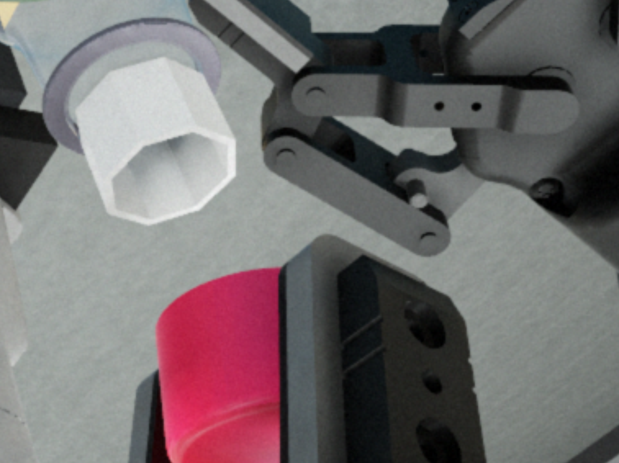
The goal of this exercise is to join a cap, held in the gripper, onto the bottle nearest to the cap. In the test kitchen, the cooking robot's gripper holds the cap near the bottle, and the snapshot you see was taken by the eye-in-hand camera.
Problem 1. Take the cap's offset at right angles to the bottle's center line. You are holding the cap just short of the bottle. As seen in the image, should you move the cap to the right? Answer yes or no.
No

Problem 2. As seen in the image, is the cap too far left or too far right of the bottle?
Too far right

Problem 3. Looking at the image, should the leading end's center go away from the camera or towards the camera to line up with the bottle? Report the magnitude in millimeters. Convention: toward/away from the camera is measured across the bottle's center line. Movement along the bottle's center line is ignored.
away, 9.0 mm

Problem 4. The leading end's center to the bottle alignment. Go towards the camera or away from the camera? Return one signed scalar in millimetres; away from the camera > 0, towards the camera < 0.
9.0

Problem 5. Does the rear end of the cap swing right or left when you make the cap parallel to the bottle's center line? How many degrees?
right, 14°

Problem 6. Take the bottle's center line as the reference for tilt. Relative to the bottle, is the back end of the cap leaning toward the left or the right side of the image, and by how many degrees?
Toward the left side, 14 degrees
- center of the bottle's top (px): (171, 177)
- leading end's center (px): (260, 323)
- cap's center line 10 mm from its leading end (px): (271, 388)
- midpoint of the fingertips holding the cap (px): (280, 372)
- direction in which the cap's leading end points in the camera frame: [-0.10, -0.83, 0.55]
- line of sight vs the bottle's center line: 54°
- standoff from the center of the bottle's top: 36.1 mm
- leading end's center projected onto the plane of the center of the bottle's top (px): (176, 138)
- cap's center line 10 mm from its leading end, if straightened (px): (288, 383)
